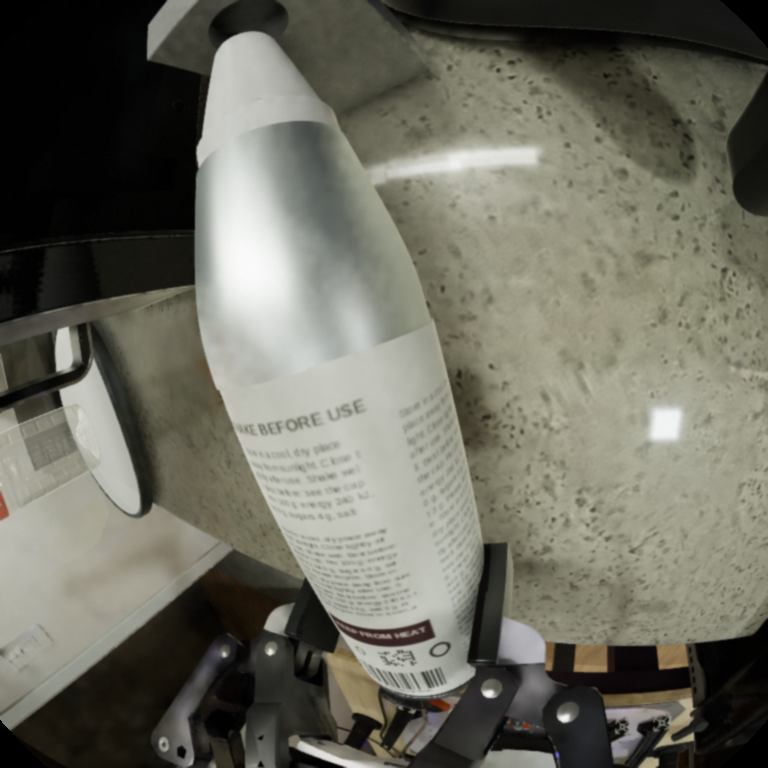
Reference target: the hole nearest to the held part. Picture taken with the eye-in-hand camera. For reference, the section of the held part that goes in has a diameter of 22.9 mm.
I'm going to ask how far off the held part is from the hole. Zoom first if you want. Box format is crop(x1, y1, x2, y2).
crop(60, 0, 420, 360)
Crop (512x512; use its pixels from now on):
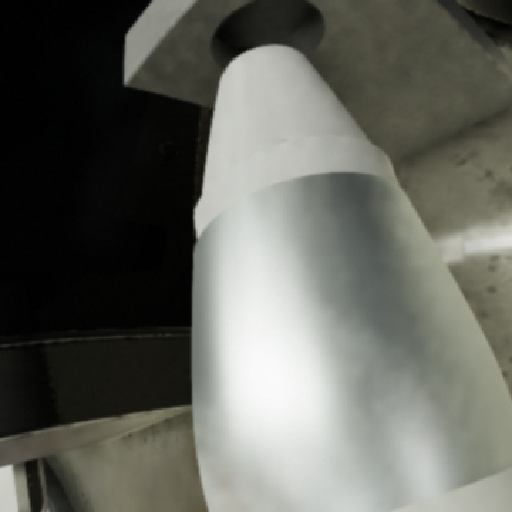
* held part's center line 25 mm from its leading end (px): [281, 151]
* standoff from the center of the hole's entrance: 7 mm

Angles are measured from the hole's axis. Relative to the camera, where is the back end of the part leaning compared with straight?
Away from the camera

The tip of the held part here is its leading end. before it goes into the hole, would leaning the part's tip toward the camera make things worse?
yes
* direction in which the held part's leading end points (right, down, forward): [-0.27, -0.93, -0.23]

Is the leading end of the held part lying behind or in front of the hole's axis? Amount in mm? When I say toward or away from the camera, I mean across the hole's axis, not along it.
behind, 3 mm

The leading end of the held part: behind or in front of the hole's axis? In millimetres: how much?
behind, 3 mm
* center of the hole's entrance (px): [268, 38]
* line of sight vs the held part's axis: 45 degrees
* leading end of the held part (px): [262, 68]
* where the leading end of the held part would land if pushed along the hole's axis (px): [259, 51]

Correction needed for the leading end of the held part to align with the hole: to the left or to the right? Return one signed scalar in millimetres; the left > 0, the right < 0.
-2

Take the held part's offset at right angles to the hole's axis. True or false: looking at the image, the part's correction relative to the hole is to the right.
True
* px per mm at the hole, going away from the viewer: 3.2
